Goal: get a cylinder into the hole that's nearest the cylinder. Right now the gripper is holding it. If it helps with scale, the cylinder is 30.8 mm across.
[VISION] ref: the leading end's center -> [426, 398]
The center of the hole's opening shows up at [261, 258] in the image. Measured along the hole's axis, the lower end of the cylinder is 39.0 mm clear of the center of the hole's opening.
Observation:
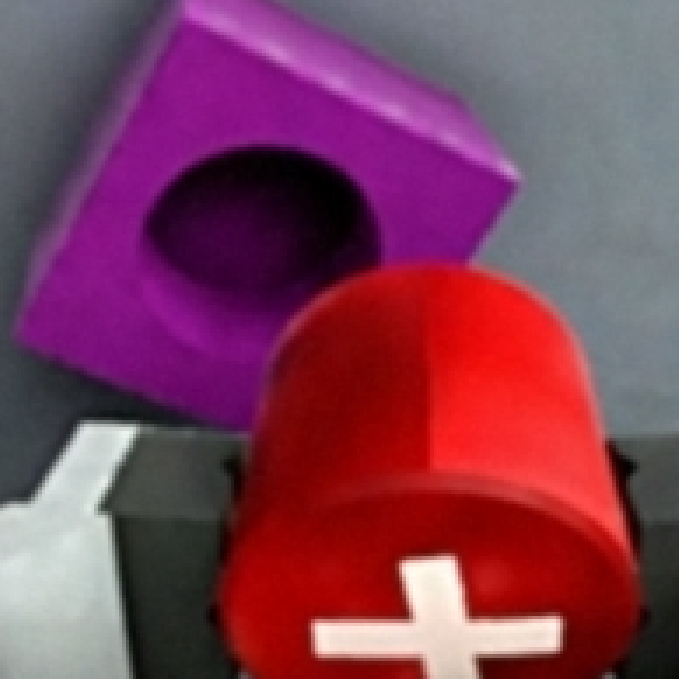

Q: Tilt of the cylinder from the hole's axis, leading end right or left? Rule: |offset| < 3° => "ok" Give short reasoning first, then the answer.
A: Leading end at [426, 398]
30 mm back along its center line: [429, 627]
If it were straight, that would be at [515, 621]
The difference has a component of 84.4 px left
At about 13.67 px/mm, that's 84.4 / 13.67 = 6.2 mm
Its tail end leans asin(6.2 / 30) = 12° that way, so its leading end points right
Answer: right

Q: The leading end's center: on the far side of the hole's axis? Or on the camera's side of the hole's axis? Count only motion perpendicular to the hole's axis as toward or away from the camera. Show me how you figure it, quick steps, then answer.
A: Leading end at [426, 398], hole at [261, 258]
Gap along the axis ≈ 39.0 mm
Pushed straight in, it lands at [358, 222]
Its miss has a component of 10.7 px towards the camera
Scale that way ≈ 6.91 px/mm
Offset = 10.7 / 6.91 = 1.5 mm
Answer: camera's side

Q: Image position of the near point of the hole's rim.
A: [229, 149]

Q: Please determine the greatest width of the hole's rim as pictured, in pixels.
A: 245 px

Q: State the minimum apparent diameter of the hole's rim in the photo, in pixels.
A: 215 px

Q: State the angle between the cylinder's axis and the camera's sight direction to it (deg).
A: 36°

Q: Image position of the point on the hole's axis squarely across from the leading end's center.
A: [297, 446]
